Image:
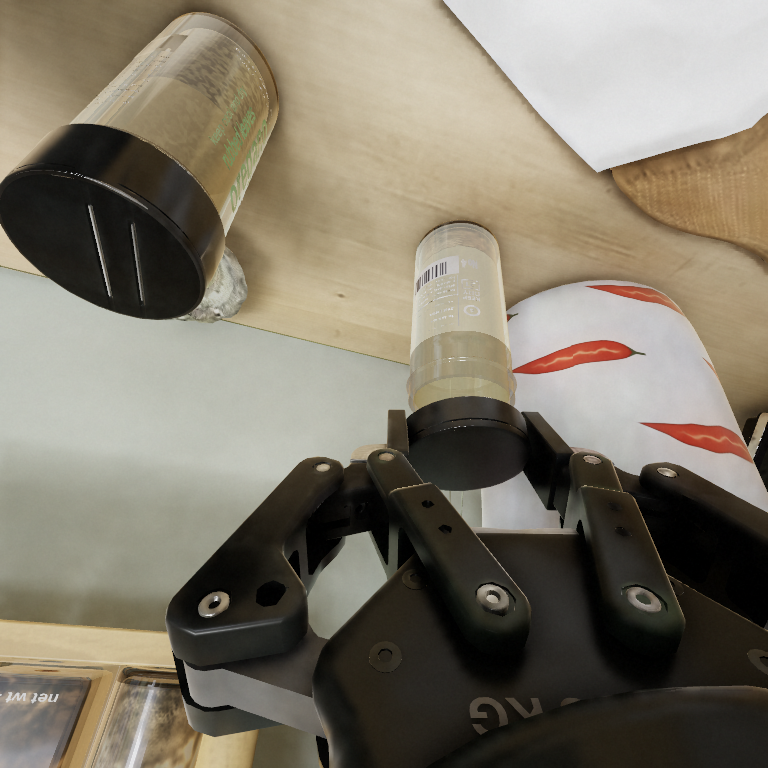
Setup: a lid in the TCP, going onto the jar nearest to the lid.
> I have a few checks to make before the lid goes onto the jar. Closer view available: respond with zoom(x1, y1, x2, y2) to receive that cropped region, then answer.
zoom(350, 280, 550, 480)
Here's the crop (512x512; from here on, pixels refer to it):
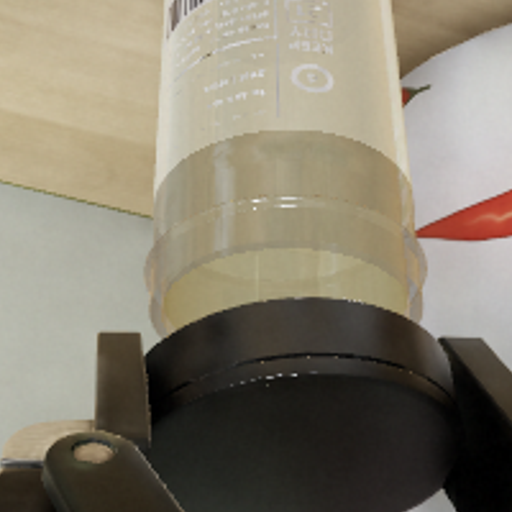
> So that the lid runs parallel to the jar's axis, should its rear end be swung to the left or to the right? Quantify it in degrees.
Left, 5°
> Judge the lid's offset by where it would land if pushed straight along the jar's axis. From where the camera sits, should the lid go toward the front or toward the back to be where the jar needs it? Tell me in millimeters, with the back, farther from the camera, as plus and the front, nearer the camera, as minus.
+3 mm
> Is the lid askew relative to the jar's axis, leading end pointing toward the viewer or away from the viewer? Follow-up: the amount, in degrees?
Away, 7°
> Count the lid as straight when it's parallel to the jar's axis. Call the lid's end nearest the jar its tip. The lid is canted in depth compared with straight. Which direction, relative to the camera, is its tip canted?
Away from the camera
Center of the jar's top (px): (283, 316)
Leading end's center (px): (284, 395)
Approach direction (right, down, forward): [0.08, -0.84, 0.54]
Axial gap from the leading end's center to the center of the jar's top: 16 mm
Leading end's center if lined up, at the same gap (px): (285, 404)
